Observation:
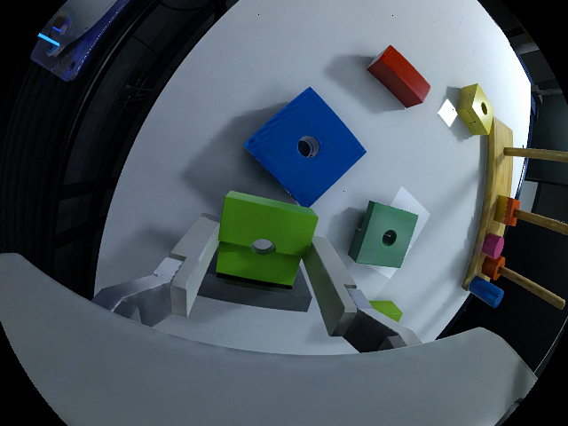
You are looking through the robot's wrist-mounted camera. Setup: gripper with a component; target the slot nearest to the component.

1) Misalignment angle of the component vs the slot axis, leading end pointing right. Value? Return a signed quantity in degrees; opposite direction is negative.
-1
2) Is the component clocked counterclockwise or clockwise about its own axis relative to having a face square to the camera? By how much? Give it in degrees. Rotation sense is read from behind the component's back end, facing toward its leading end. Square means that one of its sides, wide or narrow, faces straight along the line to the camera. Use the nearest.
Counterclockwise, 5°
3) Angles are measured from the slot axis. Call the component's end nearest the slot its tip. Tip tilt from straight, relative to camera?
4° away from the camera.
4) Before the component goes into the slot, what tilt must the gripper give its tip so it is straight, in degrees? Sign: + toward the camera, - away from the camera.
+4°
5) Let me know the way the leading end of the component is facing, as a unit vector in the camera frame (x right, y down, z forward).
[-0.24, 0.94, 0.25]
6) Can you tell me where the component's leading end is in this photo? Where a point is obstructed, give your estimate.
(254, 276)
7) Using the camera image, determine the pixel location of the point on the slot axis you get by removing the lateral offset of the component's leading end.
(255, 276)
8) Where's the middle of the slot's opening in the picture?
(254, 280)
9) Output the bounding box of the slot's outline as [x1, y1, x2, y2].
[215, 270, 292, 289]
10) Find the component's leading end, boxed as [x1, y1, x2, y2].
[215, 265, 292, 285]
